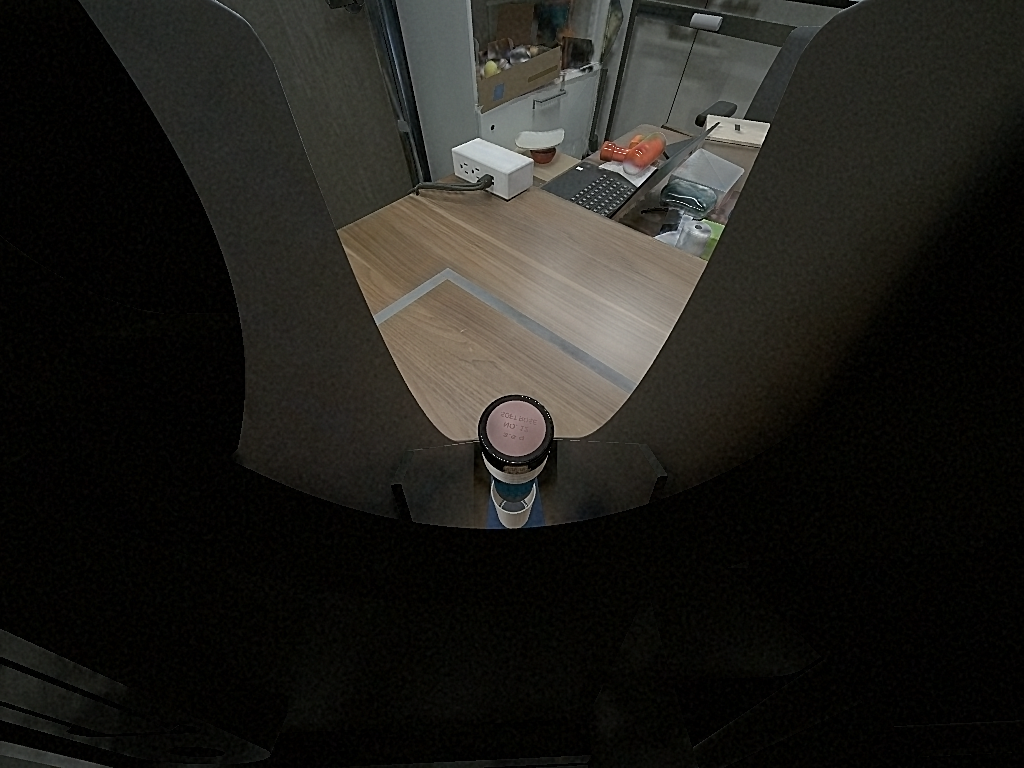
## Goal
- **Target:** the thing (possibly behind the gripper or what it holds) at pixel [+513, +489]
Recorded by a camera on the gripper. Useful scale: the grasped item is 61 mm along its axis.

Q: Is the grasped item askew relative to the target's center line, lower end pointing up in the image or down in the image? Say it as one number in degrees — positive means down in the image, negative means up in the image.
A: -2

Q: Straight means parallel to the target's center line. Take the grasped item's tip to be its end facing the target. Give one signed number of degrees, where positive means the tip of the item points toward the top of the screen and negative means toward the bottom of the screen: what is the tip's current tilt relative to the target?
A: 2

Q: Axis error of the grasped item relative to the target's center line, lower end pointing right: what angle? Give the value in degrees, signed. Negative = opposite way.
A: -1

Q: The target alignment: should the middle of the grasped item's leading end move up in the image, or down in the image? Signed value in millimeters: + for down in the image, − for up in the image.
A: 1.6
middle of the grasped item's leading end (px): (513, 482)
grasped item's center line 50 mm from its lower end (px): (515, 441)
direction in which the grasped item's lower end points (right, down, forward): [0.00, 0.50, 0.87]
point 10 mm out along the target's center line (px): (513, 483)
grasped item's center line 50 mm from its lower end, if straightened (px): (513, 436)
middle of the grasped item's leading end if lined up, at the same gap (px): (513, 486)
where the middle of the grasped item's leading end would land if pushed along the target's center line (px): (513, 485)
